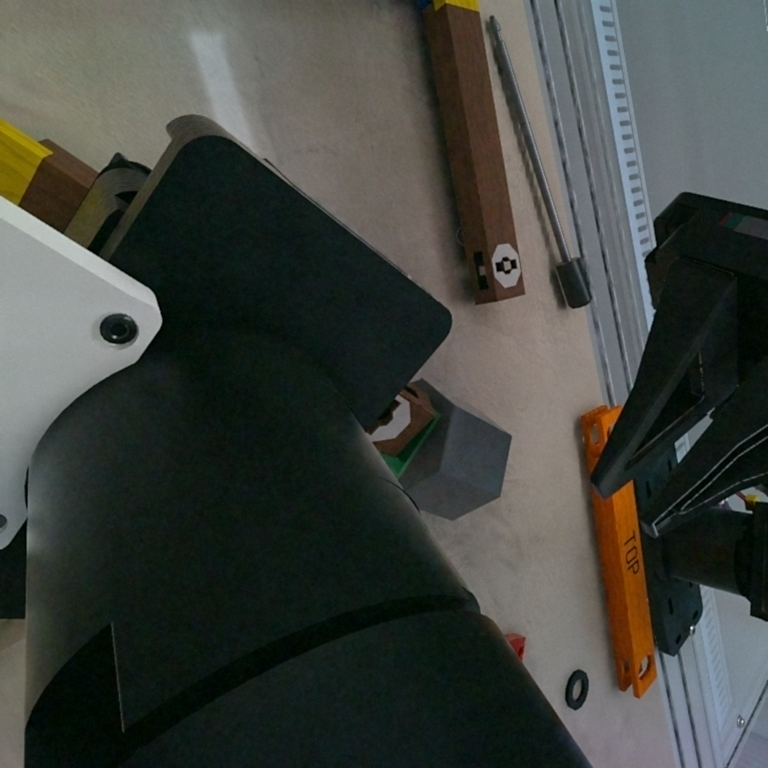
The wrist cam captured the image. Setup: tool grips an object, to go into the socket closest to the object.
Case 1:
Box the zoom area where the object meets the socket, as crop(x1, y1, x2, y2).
crop(330, 340, 490, 500)
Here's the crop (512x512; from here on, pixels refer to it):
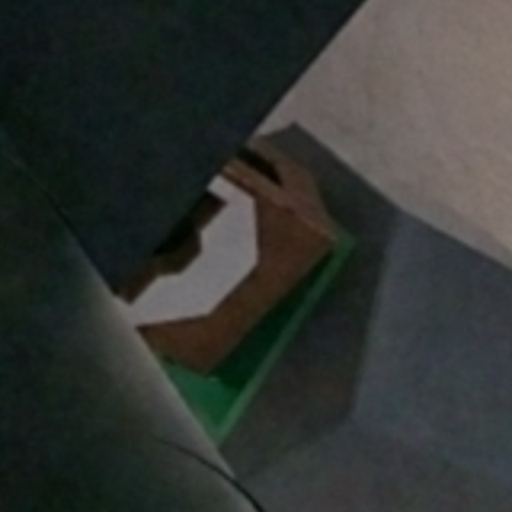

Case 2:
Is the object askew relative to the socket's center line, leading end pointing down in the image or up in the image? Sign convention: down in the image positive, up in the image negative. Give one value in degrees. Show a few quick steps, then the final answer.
Leading end at (257, 274)
10 mm back along its center line: (200, 238)
If it were straight, that would be at (202, 248)
The difference has a component of 8.0 px up in the image
At about 7.89 px/mm, that's 8.0 / 7.89 = 1.0 mm
Its back end leans asin(1.0 / 10) = 6° that way, so its leading end points down in the image
=> 6

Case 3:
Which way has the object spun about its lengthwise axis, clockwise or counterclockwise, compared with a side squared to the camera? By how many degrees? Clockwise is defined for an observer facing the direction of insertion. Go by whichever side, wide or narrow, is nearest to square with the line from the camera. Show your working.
Across its leading end, its midline runs from (192, 340) to (324, 205)
Square to the camera, that would run from (204, 359) to (310, 189)
So it's rolled about 23° clockwise
=> 23° clockwise

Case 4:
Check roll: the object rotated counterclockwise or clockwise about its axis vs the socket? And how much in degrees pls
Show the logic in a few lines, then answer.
Across its leading end, its midline runs from (192, 340) to (324, 205)
Matched to the socket, that would run from (198, 353) to (317, 194)
So it's rolled about 14° clockwise
=> 14° clockwise

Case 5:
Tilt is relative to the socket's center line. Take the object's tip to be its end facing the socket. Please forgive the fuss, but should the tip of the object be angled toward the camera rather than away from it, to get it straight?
No

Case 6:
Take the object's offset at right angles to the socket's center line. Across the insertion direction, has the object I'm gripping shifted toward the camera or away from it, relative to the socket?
It has shifted toward the camera.

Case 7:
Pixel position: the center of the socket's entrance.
(244, 307)

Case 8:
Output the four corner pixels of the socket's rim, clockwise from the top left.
(270, 192), (335, 253), (217, 428), (160, 358)

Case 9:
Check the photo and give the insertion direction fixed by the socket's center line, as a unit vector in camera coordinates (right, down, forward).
[0.73, 0.38, 0.57]

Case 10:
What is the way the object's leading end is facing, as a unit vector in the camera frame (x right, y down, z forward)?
[0.75, 0.49, 0.44]

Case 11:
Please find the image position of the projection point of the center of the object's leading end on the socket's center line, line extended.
(223, 298)

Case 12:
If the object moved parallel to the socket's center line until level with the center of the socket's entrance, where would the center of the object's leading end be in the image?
(279, 284)
